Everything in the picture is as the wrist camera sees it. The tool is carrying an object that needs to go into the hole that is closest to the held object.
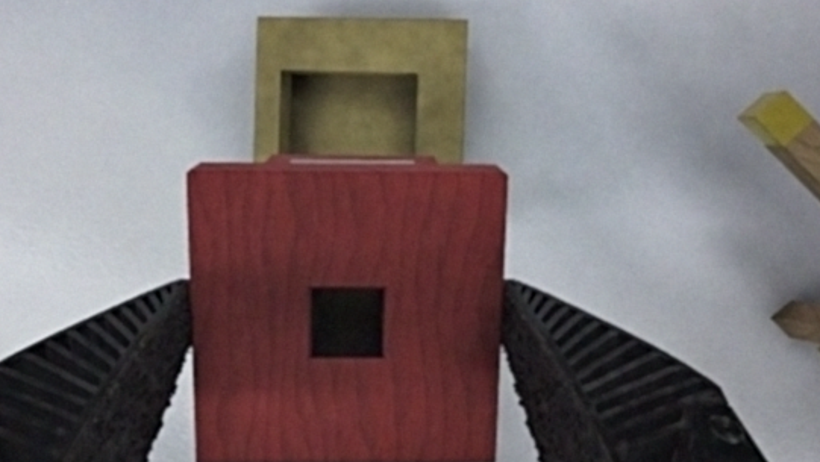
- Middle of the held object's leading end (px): [352, 234]
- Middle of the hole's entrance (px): [346, 140]
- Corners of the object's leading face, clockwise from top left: [270, 154], [434, 155], [430, 311], [272, 310]
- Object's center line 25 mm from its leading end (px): [350, 259]
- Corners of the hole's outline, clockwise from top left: [280, 69], [418, 72], [413, 213], [276, 206]
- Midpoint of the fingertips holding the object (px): [349, 265]
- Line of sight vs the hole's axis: 9°

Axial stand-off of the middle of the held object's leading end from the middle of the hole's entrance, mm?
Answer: Unclear when looking along the axis: roughly 30 to 55 mm. A side view would help.
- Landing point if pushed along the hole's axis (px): [367, 216]
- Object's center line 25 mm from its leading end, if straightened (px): [339, 249]

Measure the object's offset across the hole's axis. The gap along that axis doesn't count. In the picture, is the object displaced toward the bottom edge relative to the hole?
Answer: Yes

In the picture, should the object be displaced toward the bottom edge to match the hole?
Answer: No

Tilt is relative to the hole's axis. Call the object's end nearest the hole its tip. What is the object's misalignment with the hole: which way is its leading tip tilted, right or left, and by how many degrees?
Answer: Left, 7 degrees

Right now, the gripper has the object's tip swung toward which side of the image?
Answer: Left

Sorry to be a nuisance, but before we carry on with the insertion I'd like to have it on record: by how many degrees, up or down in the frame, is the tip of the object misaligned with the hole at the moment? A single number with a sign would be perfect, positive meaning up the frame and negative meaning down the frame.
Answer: +7°

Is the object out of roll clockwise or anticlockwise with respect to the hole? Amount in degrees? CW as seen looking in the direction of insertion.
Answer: 1° anticlockwise

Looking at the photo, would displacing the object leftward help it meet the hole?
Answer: Yes

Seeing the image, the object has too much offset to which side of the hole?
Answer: The right
